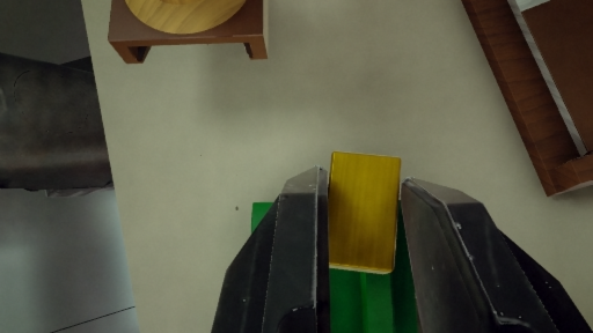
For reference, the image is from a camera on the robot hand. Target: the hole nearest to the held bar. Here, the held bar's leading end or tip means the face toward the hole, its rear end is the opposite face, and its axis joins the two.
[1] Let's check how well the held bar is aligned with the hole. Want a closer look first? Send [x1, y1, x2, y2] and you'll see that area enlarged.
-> [180, 20, 490, 330]
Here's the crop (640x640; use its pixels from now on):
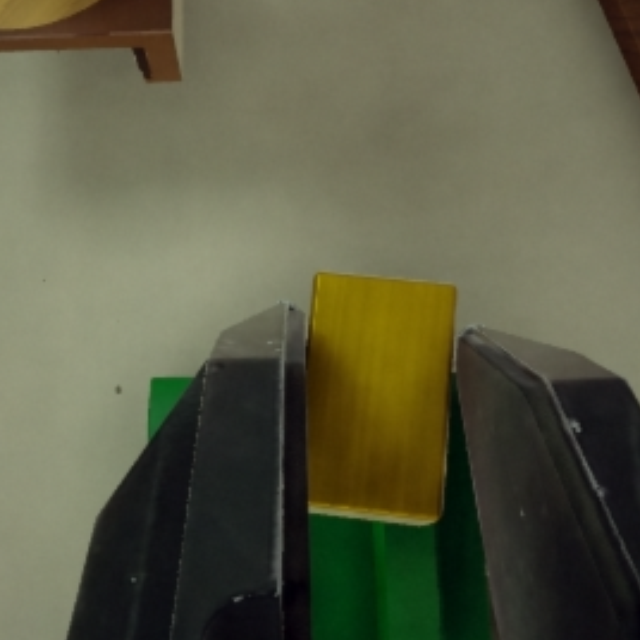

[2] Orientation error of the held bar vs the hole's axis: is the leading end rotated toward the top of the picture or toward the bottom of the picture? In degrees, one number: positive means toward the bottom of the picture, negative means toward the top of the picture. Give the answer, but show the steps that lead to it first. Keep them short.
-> Leading end at [368, 409]
10 mm back along its center line: [373, 396]
If it were straight, that would be at [375, 394]
The difference has a component of 1.9 px toward the bottom of the picture
At about 8.87 px/mm, that's 1.9 / 8.87 = 0.2 mm
Its rear end leans asin(0.2 / 10) = 1° that way, so its leading end points toward the top of the picture
Answer: -1

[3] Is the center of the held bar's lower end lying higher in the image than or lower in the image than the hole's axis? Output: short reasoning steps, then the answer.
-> Leading end at [368, 409], hole at [315, 551]
Gap along the axis ≈ 8.1 mm
Pushed straight in, it lands at [363, 420]
Its miss has a component of 130.6 px toward the top of the picture
Scale that way ≈ 7.96 px/mm
Offset = 130.6 / 7.96 = 16.4 mm
Answer: Higher

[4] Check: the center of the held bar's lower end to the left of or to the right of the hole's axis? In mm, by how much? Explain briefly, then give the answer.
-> Leading end at [368, 409], hole at [315, 551]
Gap along the axis ≈ 8.1 mm
Pushed straight in, it lands at [363, 420]
Its miss has a component of 52.0 px right
Scale that way ≈ 7.89 px/mm
Offset = 52.0 / 7.89 = 6.6 mm
Answer: Right, 6.6 mm

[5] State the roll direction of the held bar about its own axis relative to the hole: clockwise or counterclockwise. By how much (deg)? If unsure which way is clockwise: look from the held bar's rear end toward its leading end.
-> Clockwise, 8 degrees

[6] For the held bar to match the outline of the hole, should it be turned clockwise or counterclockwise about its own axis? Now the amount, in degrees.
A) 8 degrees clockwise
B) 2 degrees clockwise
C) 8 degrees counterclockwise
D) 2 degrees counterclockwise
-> C

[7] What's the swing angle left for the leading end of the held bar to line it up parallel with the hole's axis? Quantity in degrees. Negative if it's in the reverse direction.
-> 1

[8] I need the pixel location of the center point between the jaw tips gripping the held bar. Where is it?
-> [371, 351]

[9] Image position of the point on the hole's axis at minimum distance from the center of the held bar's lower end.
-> [316, 549]
